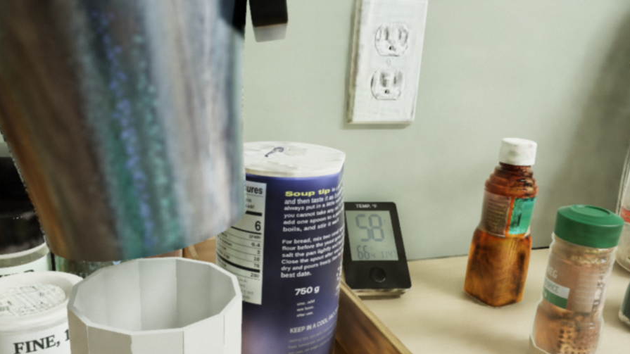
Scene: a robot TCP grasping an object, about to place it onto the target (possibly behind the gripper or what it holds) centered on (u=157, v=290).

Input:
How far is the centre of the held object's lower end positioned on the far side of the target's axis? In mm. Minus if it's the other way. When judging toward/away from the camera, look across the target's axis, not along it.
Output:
3.0
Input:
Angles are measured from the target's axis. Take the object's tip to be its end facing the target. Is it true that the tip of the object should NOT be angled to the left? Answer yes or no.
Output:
no
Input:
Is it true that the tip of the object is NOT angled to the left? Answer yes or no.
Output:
yes
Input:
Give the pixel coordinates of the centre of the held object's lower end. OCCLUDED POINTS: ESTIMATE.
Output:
[150, 219]
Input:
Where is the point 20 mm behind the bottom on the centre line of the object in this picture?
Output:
[133, 138]
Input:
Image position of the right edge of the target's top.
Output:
[240, 284]
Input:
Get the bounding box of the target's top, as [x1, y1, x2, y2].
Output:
[67, 257, 241, 334]
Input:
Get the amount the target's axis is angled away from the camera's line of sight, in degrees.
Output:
64
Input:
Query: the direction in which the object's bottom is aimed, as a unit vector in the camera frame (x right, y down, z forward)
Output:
[0.11, 0.94, 0.33]
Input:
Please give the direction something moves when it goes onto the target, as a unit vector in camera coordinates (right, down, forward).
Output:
[-0.04, 0.95, 0.30]
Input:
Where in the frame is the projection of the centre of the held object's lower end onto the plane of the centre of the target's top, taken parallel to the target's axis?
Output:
[152, 285]
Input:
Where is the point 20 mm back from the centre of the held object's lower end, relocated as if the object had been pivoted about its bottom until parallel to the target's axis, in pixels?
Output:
[147, 138]
